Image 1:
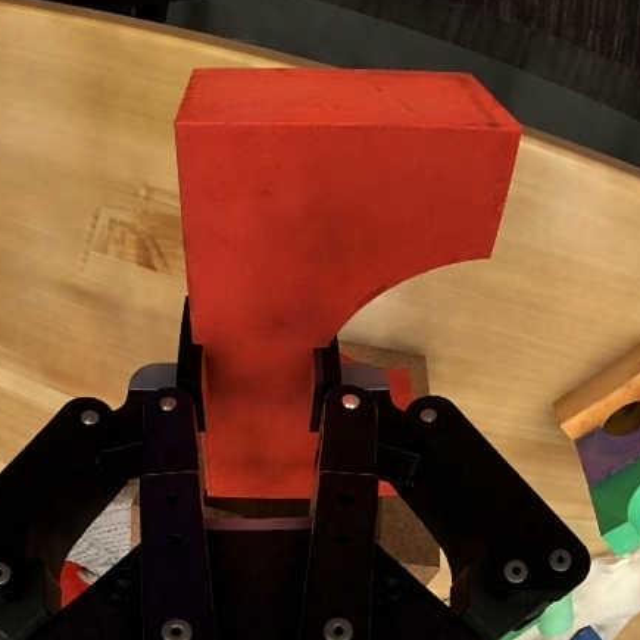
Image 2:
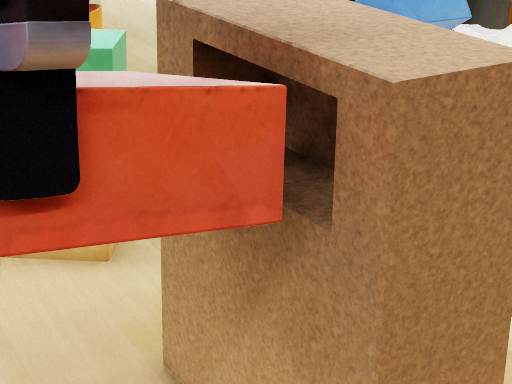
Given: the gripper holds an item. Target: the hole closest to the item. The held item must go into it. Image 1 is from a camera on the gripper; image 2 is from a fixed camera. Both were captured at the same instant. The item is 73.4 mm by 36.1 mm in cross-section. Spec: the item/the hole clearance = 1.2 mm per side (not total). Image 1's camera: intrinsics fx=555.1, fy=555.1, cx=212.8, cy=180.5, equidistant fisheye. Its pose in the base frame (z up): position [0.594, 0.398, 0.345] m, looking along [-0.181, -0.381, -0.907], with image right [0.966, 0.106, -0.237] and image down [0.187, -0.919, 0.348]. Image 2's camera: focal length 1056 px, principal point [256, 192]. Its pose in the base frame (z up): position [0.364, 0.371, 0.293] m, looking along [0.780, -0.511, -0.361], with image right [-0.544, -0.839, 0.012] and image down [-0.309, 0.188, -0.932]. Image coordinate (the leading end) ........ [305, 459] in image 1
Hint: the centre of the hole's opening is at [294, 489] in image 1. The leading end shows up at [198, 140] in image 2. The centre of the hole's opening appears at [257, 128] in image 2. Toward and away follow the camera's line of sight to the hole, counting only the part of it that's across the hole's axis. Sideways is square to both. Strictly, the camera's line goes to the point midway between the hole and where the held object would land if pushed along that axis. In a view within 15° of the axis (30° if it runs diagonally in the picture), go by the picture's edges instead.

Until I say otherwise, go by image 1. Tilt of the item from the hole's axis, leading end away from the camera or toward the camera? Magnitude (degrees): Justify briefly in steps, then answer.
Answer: Leading end at [305, 459]
50 mm back along its center line: [317, 380]
If it were straight, that would be at [335, 367]
The difference has a component of 16.0 px toward the camera
At about 1.91 px/mm, that's 16.0 / 1.91 = 8.4 mm
Its rear end leans asin(8.4 / 50) = 10° that way, so its leading end points away from the camera
Answer: 10° away
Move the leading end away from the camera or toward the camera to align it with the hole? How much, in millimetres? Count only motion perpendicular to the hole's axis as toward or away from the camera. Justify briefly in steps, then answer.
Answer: Image 1: leading end at [305, 459], hole at [294, 489]
Image 2: leading end at [198, 140], hole at [257, 128]
Let g be the gap along the axis, d the offset away from image 1's camera, and s the offset to the right in image 1
s ≈ 0.0 mm
In image 1 it looks 12.5 mm out along the axis: 0.62 g + 0.79 d = 12.5
In image 2 it looks 0.2 mm across the axis (down is positive): 0.88 d - 0.48 s = 0.2
Solving: g = 19.9 mm, d = 0.2 mm
Answer: 0.2 mm toward
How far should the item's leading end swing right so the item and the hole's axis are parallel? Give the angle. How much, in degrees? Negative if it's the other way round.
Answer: -5
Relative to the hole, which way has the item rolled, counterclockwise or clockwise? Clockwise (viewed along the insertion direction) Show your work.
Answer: Across its leading end, its midline runs from [211, 457] to [396, 456]
Matched to the hole, that would run from [214, 444] to [397, 469]
So it's rolled about 10° counterclockwise
Answer: counterclockwise
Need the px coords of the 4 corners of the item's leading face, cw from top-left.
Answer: [214, 421], [390, 421], [402, 495], [207, 496]
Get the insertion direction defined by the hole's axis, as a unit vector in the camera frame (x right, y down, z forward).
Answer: [-0.11, 0.92, 0.38]
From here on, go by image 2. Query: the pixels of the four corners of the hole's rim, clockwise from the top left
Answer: [192, 38], [337, 98], [331, 233], [193, 153]
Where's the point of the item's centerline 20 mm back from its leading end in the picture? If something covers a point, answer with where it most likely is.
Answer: [140, 143]
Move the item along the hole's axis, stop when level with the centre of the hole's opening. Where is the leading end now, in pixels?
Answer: [257, 129]
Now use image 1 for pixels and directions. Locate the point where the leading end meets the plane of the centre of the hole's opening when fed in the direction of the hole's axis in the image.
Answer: [294, 488]
